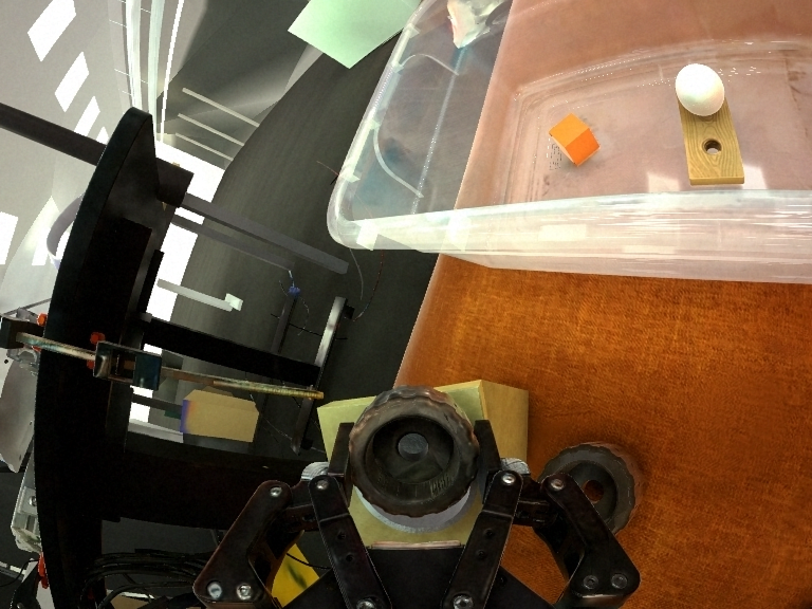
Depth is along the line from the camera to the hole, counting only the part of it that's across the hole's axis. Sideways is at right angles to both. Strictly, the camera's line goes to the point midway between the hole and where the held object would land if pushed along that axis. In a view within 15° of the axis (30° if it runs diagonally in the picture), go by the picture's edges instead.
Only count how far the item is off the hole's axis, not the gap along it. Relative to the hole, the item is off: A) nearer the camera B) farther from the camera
A
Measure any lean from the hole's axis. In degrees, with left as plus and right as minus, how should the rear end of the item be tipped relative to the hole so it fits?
+11°
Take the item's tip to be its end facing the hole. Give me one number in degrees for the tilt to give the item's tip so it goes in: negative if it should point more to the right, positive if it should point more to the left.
-11°
